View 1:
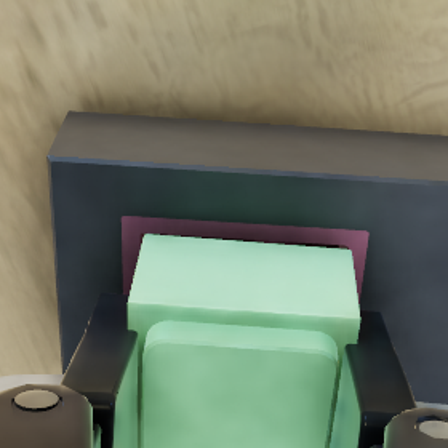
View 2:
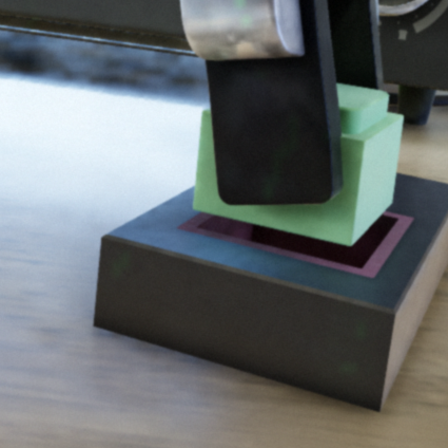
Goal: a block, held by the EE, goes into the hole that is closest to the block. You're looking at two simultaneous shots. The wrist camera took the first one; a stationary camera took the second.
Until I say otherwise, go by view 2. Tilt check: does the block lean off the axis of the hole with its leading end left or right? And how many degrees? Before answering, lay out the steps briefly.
Leading end at [297, 206]
10 mm back along its center line: [303, 158]
If it were straight, that would be at [304, 158]
The difference has a component of 0.7 px left
At about 5.06 px/mm, that's 0.7 / 5.06 = 0.1 mm
Its rear end leans asin(0.1 / 10) = 1° that way, so its leading end points right
Answer: 1° right

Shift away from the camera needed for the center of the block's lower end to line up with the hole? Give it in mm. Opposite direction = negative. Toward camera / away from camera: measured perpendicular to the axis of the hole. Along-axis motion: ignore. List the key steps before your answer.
View 2: leading end at [297, 206], hole at [303, 222]
View 1: leading end at [241, 326], hole at [240, 324]
Let g be the gap along the axis, d the offset away from view 2's camera, and s the offset to the right in view 2
s ≈ -1.6 mm
In view 2 it looks 3.0 mm out along the axis: 0.95 g + 0.33 d = 3.0
In view 1 it looks 0.2 mm across the axis (right is positive): 0.96 d + 0.28 s = 0.2
Solving: g = 2.9 mm, d = 0.7 mm
Answer: -0.7

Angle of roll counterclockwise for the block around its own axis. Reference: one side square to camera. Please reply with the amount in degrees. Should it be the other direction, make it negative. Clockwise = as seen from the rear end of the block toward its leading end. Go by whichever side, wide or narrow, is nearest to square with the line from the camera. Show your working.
Across its leading end, its midline runs from [226, 190] to [373, 223]
Square to the camera, that would run from [220, 196] to [376, 216]
So it's rolled about 18° clockwise
Answer: -18
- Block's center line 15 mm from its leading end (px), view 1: [238, 383]
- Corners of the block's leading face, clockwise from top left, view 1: [143, 233], [351, 248], [327, 408], [141, 395]
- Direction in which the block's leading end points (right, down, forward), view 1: [0.00, -0.54, 0.84]
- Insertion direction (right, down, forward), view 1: [0.01, -0.55, 0.84]
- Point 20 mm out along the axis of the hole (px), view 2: [317, 125]
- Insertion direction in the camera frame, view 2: [-0.13, 0.98, 0.18]
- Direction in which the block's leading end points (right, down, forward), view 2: [-0.12, 0.98, 0.16]
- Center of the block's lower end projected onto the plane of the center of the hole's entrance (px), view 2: [296, 220]
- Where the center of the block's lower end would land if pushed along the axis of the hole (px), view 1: [242, 315]
